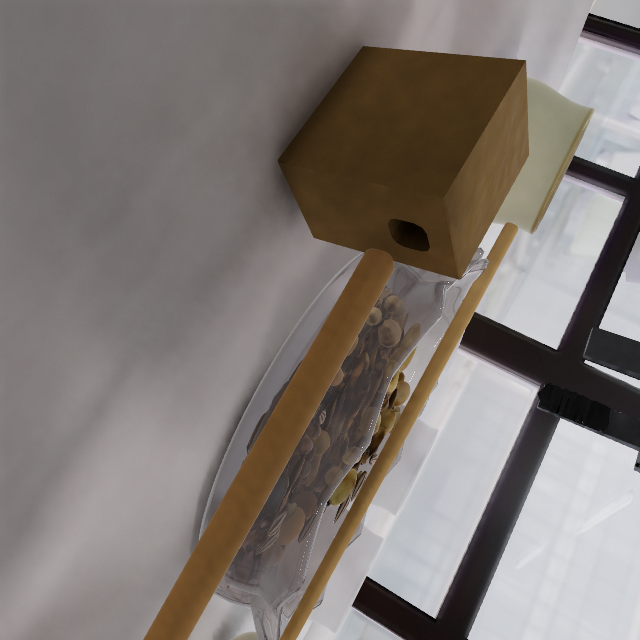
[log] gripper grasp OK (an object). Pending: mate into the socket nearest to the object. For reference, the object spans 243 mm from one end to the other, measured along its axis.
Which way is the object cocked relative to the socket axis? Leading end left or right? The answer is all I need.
Left
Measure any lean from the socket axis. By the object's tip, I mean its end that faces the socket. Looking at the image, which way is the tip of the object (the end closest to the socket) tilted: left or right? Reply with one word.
left
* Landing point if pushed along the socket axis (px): (396, 233)
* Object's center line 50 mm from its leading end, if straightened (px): (267, 441)
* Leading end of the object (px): (382, 256)
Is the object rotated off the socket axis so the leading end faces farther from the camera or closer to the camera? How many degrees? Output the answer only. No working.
Closer, 2 degrees
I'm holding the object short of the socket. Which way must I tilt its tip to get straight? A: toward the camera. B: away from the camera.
B
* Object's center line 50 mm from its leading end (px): (274, 446)
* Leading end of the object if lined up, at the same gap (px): (394, 259)
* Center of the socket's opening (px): (408, 235)
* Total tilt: 3 degrees
